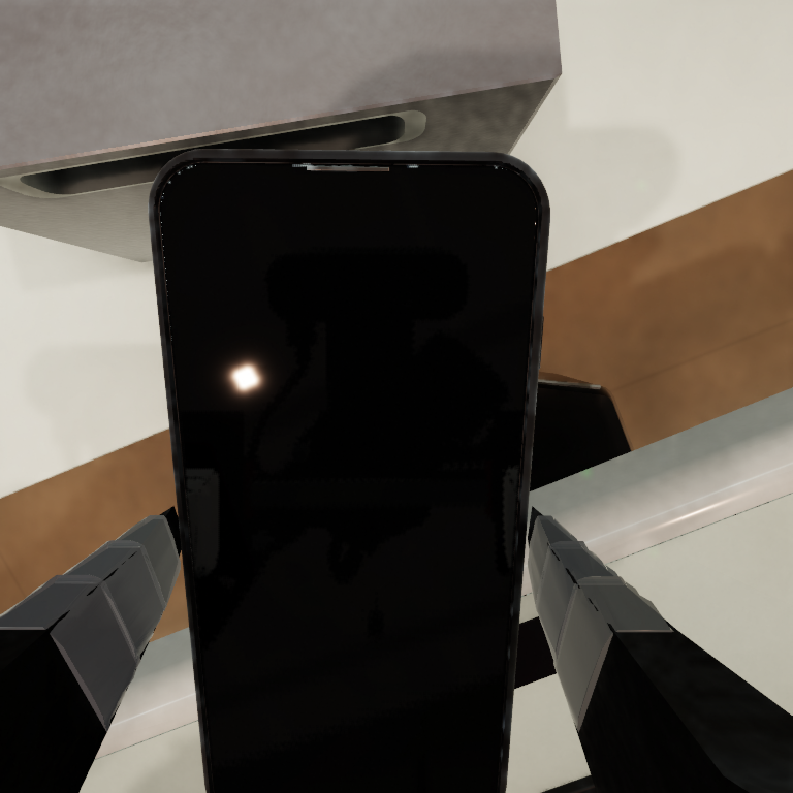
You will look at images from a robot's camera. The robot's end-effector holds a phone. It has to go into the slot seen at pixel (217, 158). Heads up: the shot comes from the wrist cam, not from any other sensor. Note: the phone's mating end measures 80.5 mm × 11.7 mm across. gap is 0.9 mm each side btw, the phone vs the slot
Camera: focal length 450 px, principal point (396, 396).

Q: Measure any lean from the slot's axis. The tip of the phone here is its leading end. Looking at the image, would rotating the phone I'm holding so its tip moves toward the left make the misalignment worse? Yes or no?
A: No
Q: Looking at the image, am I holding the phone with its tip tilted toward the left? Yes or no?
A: No
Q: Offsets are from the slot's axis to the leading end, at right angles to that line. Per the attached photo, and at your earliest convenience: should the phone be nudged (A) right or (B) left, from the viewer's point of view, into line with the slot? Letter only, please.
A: B
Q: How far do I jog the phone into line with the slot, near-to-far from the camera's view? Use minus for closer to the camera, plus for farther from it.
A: +13.5 mm
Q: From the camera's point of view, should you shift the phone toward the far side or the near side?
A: The far side
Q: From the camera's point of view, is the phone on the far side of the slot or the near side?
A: The near side
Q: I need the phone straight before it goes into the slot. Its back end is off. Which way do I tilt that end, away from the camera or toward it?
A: Toward the camera.
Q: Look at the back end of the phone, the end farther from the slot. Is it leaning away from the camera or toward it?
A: Away
